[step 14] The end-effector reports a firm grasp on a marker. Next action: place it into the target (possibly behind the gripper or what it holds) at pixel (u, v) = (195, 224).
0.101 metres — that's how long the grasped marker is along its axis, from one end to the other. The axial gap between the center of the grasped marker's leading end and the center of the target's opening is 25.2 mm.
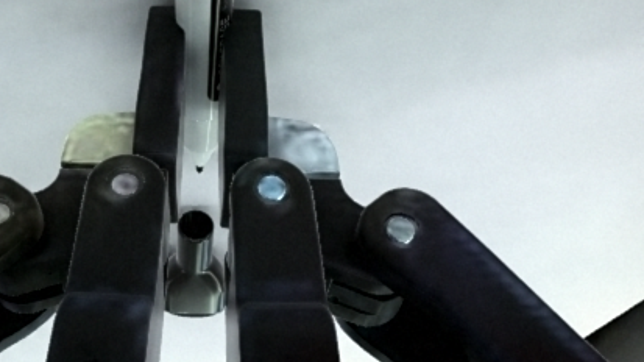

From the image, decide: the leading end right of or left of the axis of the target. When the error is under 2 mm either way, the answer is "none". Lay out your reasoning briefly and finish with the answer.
Leading end at (199, 174), target at (195, 224)
Gap along the axis ≈ 25.2 mm
Pushed straight in, it lands at (196, 230)
Its miss has a component of 1.2 px right
Scale that way ≈ 3.74 px/mm
Offset = 1.2 / 3.74 = 0.3 mm
Final answer: none
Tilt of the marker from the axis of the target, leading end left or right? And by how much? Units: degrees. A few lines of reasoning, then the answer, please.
Leading end at (199, 174)
50 mm back along its center line: (203, 16)
If it were straight, that would be at (206, 14)
The difference has a component of 3.1 px left
At about 5.35 px/mm, that's 3.1 / 5.35 = 0.6 mm
Its tail end leans asin(0.6 / 50) = 1° that way, so its leading end points right
Final answer: Right, 1 deg
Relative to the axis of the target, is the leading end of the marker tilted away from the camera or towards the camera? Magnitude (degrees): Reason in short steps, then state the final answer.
Leading end at (199, 174)
50 mm back along its center line: (203, 16)
If it were straight, that would be at (206, 14)
The difference has a component of 2.0 px towards the camera
At about 3.52 px/mm, that's 2.0 / 3.52 = 0.6 mm
Its tail end leans asin(0.6 / 50) = 1° that way, so its leading end points away from the camera
Final answer: Away, 1 deg
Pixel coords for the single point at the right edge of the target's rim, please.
(212, 225)
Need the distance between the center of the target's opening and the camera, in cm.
19.5 cm
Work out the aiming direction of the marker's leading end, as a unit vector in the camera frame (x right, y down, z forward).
[0.00, 0.64, 0.77]
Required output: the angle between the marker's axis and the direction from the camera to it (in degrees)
36 deg
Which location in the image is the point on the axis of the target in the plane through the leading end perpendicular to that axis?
(198, 167)
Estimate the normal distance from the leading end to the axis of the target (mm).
1.9 mm
